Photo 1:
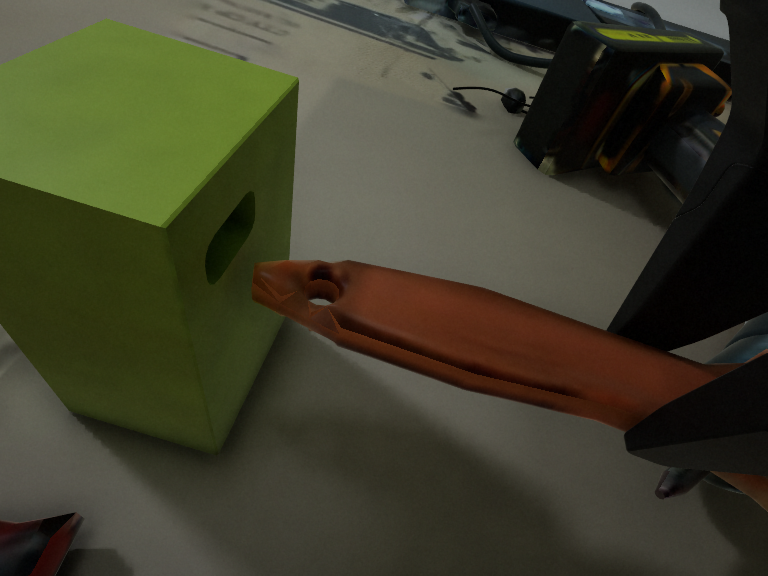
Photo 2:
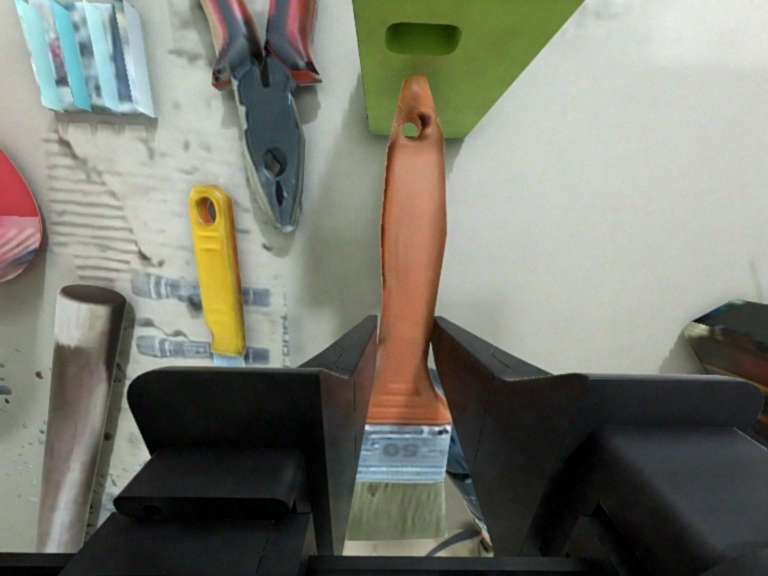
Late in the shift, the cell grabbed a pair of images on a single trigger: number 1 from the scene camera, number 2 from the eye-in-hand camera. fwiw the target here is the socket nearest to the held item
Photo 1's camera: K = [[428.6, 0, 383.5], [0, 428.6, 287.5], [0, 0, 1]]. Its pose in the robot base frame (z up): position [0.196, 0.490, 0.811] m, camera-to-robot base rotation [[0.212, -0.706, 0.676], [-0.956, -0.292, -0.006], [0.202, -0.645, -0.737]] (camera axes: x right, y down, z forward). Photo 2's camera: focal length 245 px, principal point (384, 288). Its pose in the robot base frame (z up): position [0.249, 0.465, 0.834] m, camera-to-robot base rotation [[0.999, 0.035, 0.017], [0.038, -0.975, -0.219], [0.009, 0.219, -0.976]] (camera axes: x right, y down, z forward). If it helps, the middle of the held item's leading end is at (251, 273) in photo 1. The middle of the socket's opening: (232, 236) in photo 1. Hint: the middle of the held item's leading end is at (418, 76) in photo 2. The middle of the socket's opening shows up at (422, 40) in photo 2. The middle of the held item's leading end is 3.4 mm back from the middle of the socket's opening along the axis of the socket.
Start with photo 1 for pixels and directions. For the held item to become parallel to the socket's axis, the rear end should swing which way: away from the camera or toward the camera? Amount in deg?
away, 0.4 degrees
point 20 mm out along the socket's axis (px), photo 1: (322, 263)
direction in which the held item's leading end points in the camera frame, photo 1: [-0.96, -0.29, 0.00]
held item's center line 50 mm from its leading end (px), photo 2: (410, 221)
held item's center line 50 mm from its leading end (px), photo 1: (455, 334)
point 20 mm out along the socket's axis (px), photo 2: (417, 113)
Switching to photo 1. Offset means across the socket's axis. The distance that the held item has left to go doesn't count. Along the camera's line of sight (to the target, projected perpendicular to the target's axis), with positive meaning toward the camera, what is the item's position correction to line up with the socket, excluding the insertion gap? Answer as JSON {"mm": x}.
{"mm": 9}
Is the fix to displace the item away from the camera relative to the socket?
No
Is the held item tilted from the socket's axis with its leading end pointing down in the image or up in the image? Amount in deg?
down, 0.4 degrees
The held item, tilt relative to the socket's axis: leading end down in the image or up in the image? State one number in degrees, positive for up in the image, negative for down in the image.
-0.4
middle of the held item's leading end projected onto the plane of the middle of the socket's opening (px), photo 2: (419, 64)
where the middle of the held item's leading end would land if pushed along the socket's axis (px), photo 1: (237, 269)
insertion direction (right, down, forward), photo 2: [0.04, -0.97, -0.22]
